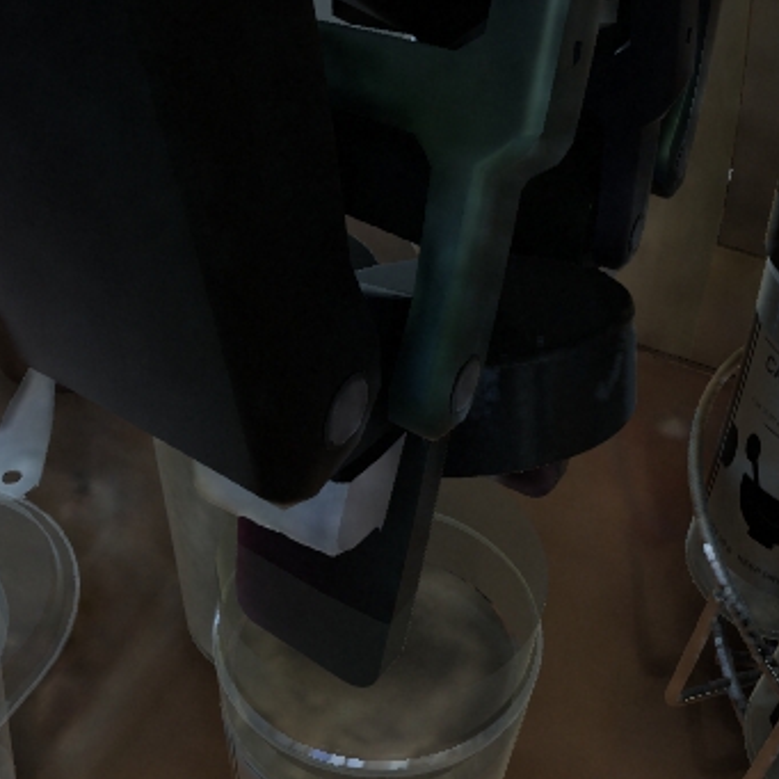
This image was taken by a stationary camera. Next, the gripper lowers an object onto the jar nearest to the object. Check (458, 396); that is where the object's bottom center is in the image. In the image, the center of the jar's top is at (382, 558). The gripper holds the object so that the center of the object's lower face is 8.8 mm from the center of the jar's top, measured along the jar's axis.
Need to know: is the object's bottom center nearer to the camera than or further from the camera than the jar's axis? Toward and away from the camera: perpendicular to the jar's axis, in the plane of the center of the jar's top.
further
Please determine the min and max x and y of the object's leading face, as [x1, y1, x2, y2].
[282, 336, 635, 479]
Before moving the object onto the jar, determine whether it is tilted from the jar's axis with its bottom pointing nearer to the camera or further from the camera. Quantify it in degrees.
nearer, 15 degrees
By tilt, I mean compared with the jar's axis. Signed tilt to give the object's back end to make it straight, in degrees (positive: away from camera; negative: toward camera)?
-15°
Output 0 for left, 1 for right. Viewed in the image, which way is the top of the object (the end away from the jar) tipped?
0
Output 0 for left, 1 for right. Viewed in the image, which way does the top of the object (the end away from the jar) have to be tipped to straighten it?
1
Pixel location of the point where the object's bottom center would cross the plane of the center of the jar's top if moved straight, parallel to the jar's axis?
(453, 449)
